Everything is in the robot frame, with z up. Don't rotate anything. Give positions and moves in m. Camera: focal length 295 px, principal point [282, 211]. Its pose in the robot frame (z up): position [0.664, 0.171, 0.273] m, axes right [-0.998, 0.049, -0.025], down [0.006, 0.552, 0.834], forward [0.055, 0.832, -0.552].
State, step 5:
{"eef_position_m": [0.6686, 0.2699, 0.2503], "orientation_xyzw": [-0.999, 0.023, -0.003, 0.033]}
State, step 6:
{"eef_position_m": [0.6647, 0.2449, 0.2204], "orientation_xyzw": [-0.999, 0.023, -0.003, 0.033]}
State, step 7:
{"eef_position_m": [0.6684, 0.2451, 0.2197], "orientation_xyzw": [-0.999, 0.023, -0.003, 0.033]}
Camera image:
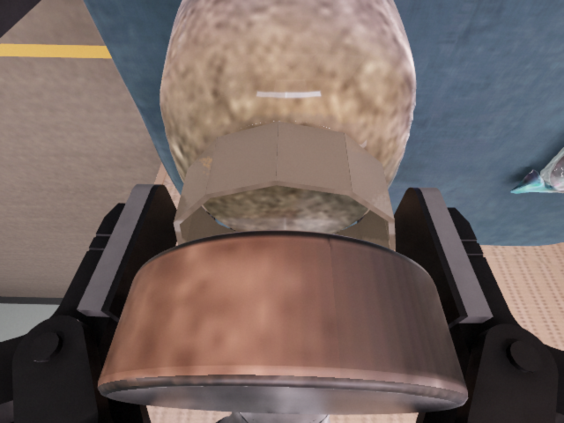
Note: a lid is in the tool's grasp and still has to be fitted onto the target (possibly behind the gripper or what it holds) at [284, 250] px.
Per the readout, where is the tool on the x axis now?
0.6684

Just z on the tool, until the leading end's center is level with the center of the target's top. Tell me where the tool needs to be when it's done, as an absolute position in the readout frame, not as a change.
[0.6684, 0.2451, 0.2045]
